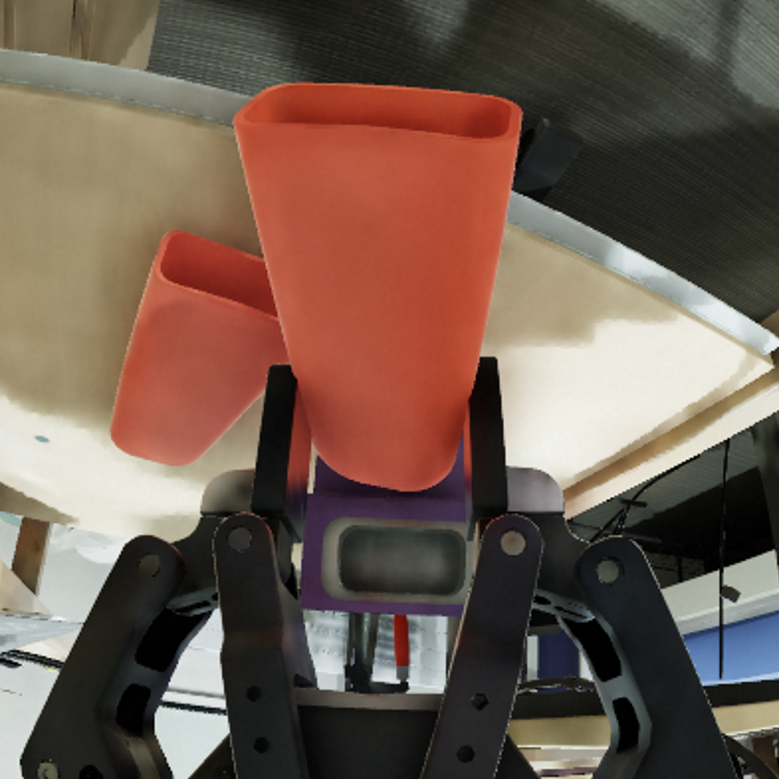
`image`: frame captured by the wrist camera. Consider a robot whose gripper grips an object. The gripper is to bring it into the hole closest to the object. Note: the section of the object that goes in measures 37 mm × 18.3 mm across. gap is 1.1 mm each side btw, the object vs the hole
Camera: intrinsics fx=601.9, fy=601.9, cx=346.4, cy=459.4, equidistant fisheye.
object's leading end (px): (386, 466)
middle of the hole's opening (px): (401, 560)
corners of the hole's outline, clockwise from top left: (339, 524), (466, 529), (464, 596), (335, 591)
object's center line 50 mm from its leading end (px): (384, 337)
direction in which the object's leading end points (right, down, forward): [0.06, 0.56, 0.82]
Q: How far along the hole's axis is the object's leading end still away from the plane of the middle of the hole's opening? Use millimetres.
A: Unclear from nearly end-on: roughly 13 to 33 mm. A look from the side would help.
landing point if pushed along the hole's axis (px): (385, 477)
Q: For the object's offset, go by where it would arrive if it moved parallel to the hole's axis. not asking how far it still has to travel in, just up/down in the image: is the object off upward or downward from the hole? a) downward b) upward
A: b
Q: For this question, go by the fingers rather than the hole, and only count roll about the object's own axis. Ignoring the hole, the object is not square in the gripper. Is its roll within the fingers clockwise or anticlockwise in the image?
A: Clockwise
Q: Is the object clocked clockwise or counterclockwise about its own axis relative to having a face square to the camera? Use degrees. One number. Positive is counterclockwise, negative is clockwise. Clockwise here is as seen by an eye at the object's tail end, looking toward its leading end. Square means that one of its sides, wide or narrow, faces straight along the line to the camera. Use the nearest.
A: -14
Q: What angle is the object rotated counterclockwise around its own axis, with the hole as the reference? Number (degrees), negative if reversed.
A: -12
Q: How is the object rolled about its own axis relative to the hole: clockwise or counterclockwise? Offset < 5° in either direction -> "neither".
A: clockwise
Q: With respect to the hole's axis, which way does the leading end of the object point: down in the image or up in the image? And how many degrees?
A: down, 22°
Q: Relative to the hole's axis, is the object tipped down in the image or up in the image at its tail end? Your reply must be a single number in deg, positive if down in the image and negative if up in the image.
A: -22
